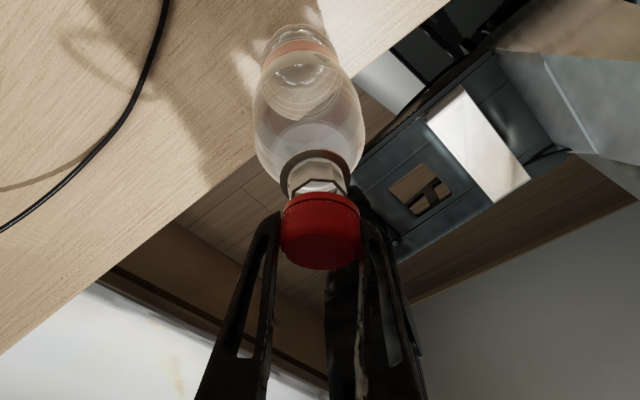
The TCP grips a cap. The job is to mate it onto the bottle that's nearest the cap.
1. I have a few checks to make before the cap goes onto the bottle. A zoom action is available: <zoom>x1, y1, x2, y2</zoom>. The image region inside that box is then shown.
<zoom>250, 130, 380, 260</zoom>
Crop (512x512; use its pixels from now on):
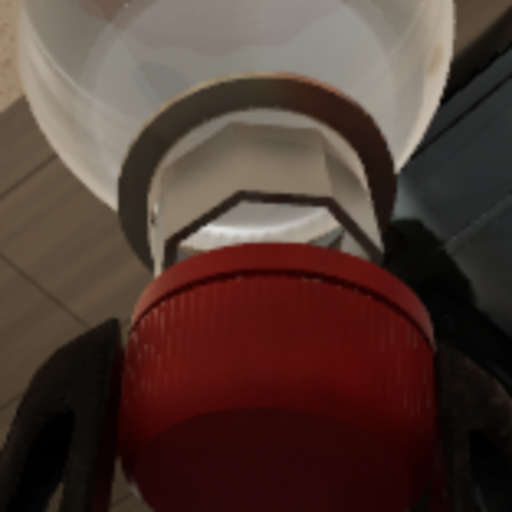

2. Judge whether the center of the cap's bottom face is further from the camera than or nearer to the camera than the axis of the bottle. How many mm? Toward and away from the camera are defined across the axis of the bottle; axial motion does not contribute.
nearer, 1.8 mm

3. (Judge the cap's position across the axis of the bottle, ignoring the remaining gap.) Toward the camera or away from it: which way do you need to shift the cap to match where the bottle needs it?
Away

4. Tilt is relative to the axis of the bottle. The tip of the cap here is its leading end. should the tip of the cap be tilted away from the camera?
yes

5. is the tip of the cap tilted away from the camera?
no

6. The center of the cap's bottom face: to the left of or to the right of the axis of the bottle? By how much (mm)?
right, 0.5 mm

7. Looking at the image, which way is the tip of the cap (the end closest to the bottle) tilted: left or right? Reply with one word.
right

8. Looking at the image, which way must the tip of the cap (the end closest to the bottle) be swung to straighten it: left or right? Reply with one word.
left

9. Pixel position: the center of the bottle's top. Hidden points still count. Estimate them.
(269, 282)

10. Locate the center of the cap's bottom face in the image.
(282, 340)

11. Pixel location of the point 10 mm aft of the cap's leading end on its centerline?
(276, 422)

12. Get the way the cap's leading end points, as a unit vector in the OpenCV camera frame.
[0.06, -0.77, 0.63]

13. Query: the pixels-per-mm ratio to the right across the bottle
9.1

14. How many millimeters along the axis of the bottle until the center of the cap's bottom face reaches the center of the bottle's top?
11.8 mm

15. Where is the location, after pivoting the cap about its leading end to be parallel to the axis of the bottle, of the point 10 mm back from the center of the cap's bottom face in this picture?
(291, 408)

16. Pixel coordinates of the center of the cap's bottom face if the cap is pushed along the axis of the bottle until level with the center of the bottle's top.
(272, 268)

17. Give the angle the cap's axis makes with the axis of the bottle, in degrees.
15°
